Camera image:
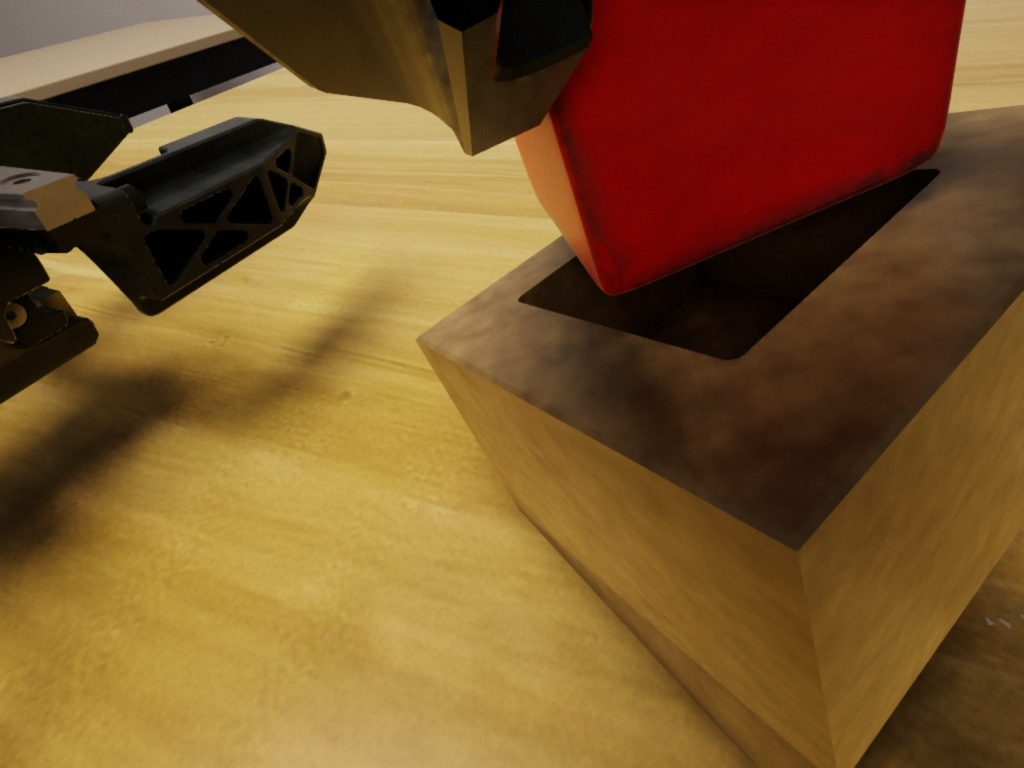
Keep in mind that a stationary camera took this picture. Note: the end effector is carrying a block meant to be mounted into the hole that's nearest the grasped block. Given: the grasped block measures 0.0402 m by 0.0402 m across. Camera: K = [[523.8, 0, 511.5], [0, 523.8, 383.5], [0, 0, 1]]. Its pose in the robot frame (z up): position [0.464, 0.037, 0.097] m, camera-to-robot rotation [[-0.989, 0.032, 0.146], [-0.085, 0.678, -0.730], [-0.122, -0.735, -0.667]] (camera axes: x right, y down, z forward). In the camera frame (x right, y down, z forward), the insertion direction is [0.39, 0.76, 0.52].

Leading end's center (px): [693, 184]
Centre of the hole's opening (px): [699, 243]
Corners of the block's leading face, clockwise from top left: [534, 199], [751, 102], [948, 162], [608, 306]
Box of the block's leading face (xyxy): [534, 102, 948, 306]
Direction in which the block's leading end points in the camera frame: [0.35, 0.71, 0.61]
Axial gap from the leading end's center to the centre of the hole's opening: 6.6 mm
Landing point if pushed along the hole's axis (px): [702, 227]
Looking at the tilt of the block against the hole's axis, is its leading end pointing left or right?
Left
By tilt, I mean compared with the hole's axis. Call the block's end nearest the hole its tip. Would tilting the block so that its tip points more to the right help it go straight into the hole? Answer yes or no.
yes
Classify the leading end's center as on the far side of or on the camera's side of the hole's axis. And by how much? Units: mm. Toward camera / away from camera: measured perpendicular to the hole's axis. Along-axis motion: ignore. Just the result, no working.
5.3 mm to the far side
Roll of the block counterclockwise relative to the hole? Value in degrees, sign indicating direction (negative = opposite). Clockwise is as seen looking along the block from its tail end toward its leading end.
-26
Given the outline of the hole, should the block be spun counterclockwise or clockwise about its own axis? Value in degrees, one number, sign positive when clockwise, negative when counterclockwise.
-26
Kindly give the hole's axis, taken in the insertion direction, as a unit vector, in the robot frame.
[-0.29, 0.10, -0.95]
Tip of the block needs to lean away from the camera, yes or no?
No
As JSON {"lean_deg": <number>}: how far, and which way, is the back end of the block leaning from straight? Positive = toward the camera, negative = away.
{"lean_deg": 5}
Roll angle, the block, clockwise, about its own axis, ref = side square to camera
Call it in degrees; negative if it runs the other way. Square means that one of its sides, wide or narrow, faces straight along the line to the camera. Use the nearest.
-22
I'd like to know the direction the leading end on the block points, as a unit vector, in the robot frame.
[-0.23, 0.01, -0.97]
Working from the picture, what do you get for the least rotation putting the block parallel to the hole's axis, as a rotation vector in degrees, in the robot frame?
[5, 3, -1]
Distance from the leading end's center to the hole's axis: 5.4 mm
